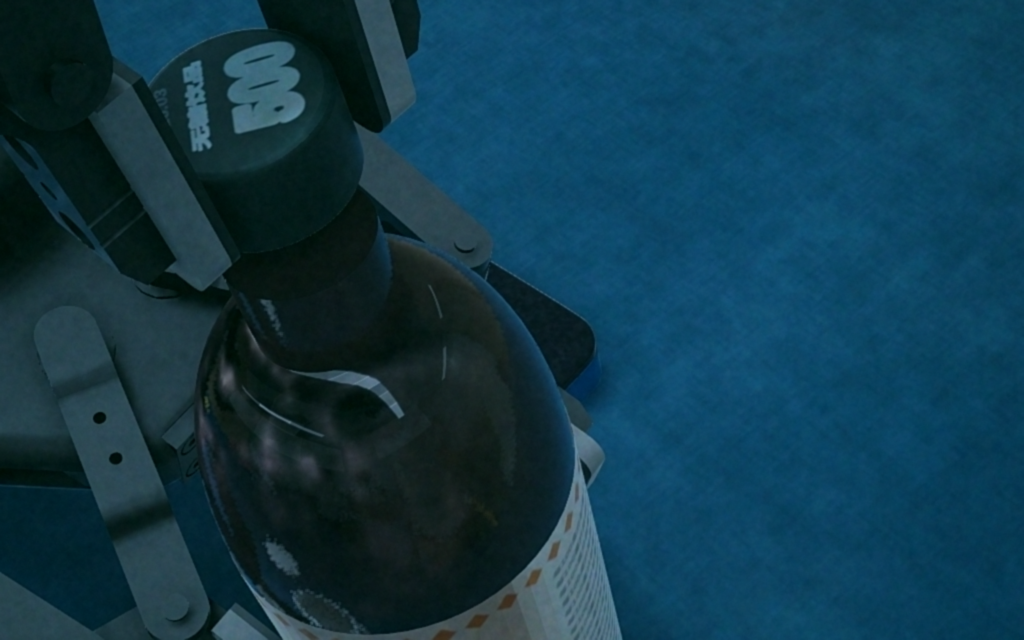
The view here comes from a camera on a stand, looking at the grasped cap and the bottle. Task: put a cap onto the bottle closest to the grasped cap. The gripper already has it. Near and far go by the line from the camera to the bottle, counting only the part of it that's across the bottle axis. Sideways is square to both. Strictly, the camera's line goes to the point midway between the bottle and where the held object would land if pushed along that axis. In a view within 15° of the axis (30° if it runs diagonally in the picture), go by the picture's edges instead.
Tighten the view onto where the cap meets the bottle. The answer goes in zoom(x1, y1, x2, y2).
zoom(80, 0, 420, 340)
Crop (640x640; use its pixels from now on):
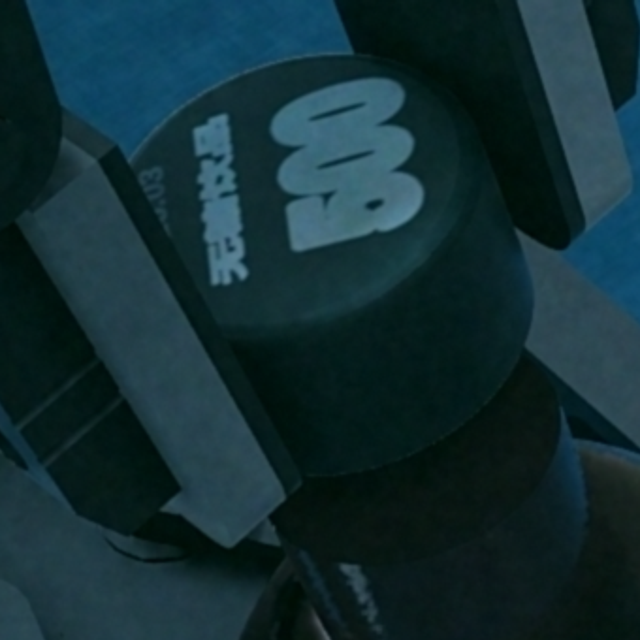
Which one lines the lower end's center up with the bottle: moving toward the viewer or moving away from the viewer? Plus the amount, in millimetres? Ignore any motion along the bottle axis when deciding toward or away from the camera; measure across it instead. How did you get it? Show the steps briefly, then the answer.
Lower end at (355, 329), bottle at (409, 445)
Gap along the axis ≈ 8.3 mm
Pushed straight on, it lands at (386, 404)
Its miss has a component of 46.1 px away from the viewer
Scale that way ≈ 8.86 px/mm
Offset = 46.1 / 8.86 = 5.2 mm
Answer: Toward, 5.2 mm
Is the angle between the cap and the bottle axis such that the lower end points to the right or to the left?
Right
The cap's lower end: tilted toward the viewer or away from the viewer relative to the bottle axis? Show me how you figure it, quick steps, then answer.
If it were straight, the cap would be seen about 49° from end-on
It's seen about 45° from end-on
Its tail end leans 49 - 45 = 4° toward the viewer, so its lower end points away from the viewer
Answer: Away
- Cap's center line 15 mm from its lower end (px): (289, 192)
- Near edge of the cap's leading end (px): (409, 457)
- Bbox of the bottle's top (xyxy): [258, 334, 561, 565]
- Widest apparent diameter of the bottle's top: 315 px
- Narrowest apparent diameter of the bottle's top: 215 px
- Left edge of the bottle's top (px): (260, 505)
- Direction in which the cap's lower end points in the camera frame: [0.17, 0.56, 0.81]
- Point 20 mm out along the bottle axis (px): (329, 255)
